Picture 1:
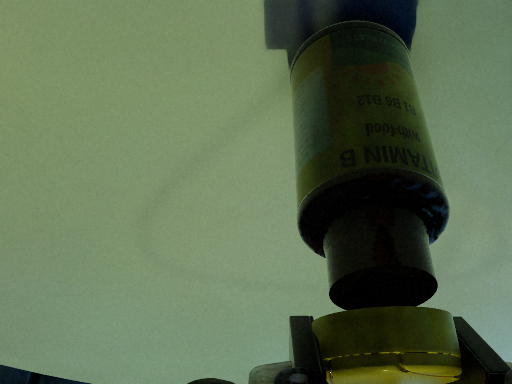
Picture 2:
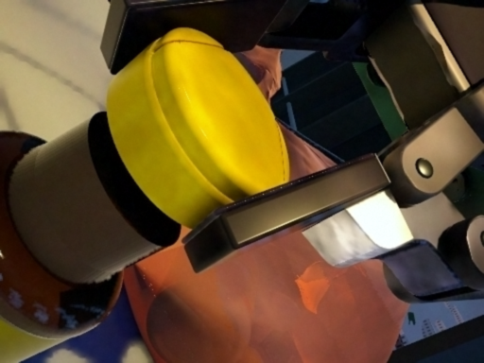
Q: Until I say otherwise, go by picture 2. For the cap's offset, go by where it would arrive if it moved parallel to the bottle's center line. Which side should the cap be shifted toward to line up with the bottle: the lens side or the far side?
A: the lens side

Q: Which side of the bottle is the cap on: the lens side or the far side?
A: the far side

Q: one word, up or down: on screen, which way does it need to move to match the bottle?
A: down

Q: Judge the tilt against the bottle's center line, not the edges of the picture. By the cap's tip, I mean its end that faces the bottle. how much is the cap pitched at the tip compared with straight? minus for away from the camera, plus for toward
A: -13°
